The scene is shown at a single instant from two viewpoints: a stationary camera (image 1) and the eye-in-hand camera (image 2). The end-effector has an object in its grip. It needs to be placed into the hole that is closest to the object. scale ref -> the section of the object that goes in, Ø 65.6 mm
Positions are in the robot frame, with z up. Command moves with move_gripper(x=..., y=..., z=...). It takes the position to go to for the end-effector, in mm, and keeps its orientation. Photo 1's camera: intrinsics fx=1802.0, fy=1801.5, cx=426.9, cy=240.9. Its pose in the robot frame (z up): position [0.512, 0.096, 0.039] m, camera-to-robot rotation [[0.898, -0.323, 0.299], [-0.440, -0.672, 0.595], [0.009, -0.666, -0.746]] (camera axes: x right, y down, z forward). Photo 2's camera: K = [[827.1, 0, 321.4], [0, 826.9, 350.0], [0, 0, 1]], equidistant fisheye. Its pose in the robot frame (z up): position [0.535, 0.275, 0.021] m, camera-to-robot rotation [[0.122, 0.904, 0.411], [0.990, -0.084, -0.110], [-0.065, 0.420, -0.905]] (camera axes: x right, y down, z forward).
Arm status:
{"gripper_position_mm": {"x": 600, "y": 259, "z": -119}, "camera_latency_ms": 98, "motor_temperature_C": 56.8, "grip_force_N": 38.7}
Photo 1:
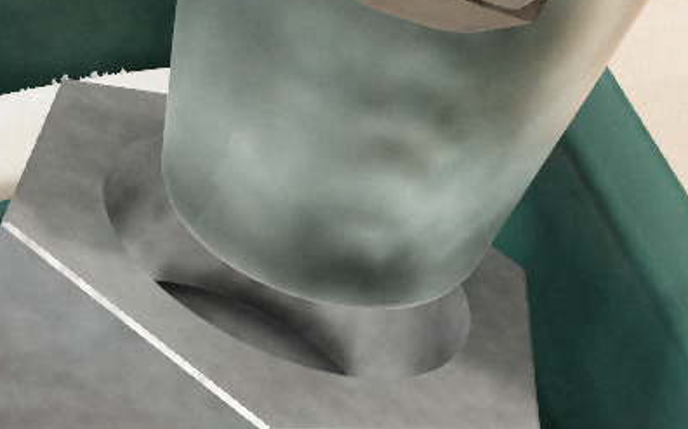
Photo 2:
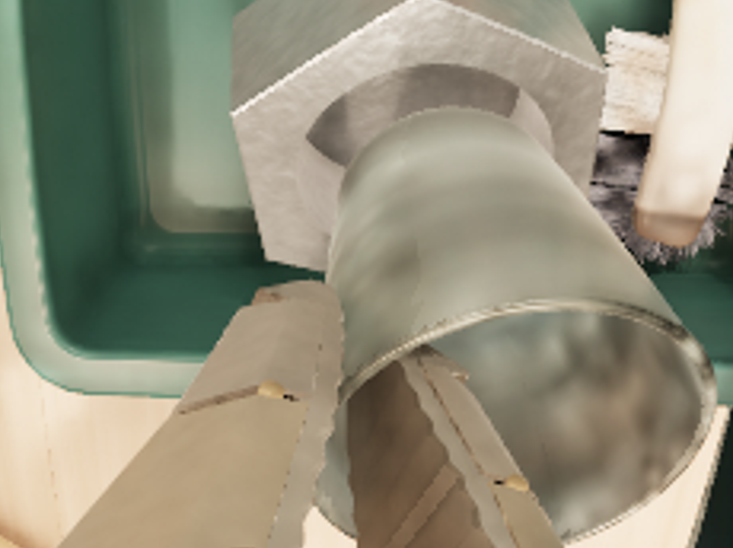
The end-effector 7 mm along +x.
move_gripper(x=607, y=259, z=-119)
